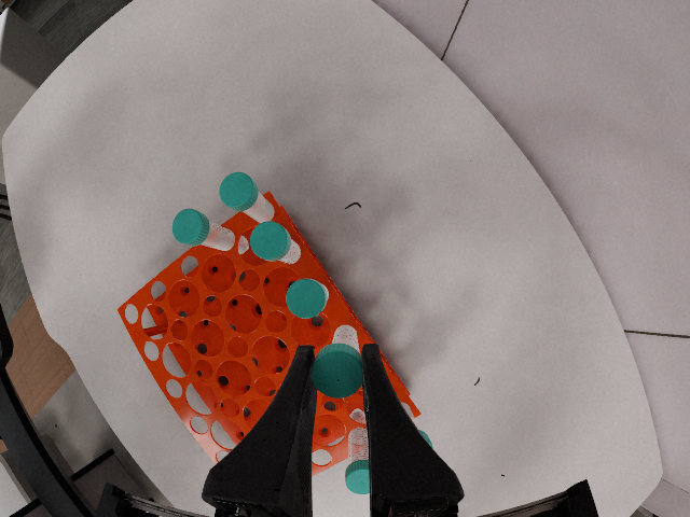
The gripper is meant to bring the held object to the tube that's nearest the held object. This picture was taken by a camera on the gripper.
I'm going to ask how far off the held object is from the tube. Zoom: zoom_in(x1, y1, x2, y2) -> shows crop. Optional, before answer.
zoom_in(280, 310, 390, 420)
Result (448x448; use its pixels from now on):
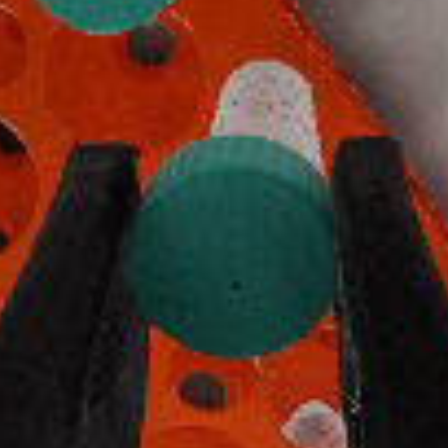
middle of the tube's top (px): (261, 193)
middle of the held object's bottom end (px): (238, 229)
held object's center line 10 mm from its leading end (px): (234, 265)
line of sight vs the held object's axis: 21 deg
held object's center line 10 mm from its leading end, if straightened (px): (235, 256)
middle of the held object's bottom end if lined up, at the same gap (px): (258, 265)
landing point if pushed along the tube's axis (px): (245, 163)

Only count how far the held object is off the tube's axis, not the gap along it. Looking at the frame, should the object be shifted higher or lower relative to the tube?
Lower

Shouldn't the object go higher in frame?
No

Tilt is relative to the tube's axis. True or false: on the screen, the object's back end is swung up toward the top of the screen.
False

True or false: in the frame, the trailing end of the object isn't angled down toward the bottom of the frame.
False

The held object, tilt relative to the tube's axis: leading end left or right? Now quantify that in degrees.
right, 1 deg
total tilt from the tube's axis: 6 deg
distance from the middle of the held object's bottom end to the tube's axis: 5 mm
